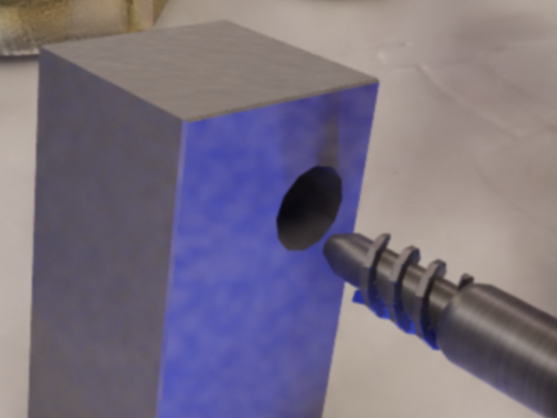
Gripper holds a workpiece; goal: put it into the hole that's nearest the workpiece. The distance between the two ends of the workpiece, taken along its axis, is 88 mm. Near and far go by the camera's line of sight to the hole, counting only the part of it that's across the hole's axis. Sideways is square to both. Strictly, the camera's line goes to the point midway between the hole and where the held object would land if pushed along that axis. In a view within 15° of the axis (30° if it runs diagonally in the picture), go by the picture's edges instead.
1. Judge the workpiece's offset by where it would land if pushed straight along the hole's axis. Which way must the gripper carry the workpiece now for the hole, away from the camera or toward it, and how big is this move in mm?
Toward the camera, 5.5 mm.

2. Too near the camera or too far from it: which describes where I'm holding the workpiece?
Too far from it.

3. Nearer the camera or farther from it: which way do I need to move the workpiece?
Nearer the camera.

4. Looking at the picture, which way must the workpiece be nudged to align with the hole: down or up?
Up

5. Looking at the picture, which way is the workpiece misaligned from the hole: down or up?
Down

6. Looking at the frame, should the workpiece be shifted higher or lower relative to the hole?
Higher

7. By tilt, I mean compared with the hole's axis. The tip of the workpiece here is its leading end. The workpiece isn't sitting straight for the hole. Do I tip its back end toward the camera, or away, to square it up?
Toward

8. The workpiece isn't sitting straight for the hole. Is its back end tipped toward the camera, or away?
Away

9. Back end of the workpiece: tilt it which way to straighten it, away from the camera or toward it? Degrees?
Toward the camera, 1.8°
